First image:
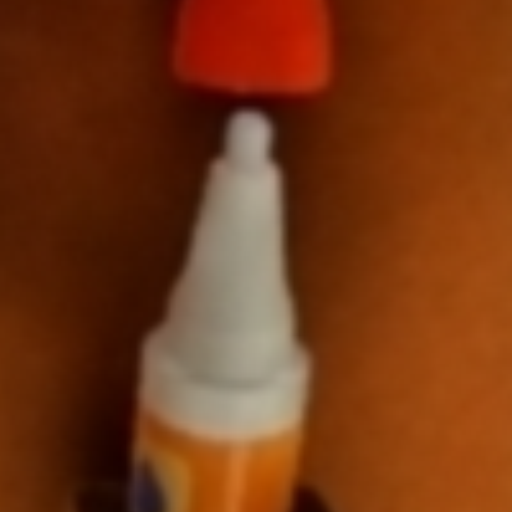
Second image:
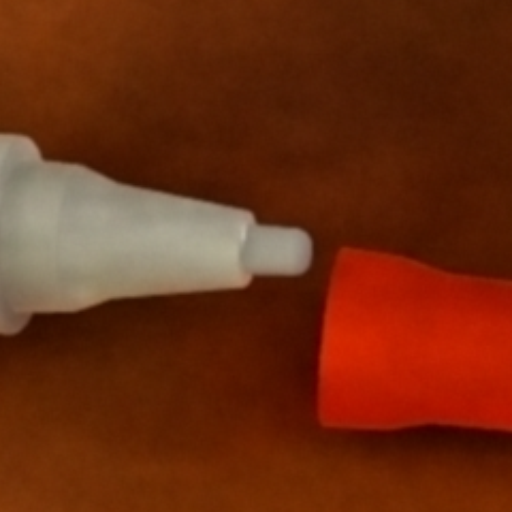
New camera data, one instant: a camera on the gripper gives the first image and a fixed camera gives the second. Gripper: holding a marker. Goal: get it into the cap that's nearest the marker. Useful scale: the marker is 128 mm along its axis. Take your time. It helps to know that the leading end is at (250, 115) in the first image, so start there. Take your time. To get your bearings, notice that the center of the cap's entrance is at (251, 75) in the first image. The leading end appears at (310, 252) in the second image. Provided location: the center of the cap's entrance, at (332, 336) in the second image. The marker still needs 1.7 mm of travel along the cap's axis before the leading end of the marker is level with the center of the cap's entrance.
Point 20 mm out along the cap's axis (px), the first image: (237, 272)
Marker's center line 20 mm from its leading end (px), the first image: (231, 314)
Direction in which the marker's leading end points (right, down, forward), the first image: [0.01, -0.84, -0.54]
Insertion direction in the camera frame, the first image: [0.00, -0.89, -0.46]
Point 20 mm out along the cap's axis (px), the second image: (92, 310)
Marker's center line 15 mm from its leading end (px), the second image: (127, 241)
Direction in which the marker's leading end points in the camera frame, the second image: [0.99, 0.06, -0.13]
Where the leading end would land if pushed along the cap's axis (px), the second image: (331, 255)
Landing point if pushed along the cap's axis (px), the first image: (251, 96)
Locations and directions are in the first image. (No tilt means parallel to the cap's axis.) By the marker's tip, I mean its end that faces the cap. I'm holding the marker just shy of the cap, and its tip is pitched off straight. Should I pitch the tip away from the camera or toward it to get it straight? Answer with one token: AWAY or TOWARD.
AWAY
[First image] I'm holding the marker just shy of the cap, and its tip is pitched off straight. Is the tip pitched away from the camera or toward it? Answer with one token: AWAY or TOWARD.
TOWARD
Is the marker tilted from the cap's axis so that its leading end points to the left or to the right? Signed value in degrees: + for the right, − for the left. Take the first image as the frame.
1
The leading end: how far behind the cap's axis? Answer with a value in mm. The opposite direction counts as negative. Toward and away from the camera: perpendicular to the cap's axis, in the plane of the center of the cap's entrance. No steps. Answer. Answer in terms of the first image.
-9.6
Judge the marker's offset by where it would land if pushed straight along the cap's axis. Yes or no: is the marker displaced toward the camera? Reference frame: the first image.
Yes
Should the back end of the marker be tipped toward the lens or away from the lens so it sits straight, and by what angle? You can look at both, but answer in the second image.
Toward the lens, 5°
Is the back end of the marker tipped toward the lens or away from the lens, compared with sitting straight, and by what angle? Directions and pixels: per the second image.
Away from the lens, 5°
